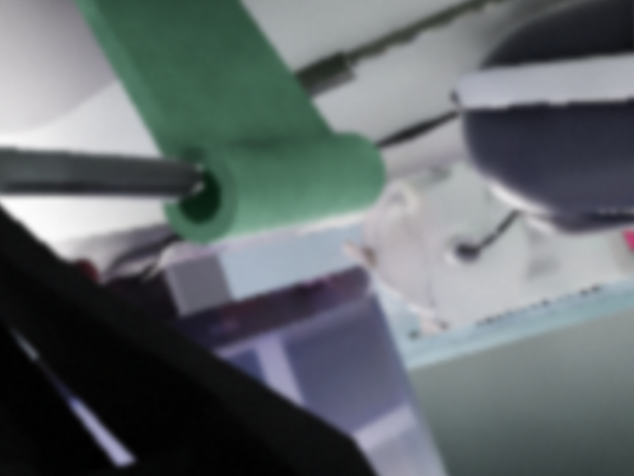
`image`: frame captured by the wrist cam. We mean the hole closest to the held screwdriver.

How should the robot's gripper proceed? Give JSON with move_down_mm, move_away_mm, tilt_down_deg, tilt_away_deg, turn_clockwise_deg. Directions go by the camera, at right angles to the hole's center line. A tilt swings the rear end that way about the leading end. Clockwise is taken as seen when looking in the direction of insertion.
{"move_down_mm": 3.1, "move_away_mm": 0.5, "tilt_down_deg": 6, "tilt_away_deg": 2, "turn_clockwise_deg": 0}
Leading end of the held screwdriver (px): x=191, y=180
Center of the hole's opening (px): x=198, y=195
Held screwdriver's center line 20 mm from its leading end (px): x=123, y=177
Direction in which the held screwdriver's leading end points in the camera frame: [0.69, 0.02, 0.73]
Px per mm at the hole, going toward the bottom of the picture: 5.0
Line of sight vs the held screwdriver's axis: 39°
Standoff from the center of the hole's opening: 1.9 mm
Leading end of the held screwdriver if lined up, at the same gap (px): x=191, y=196
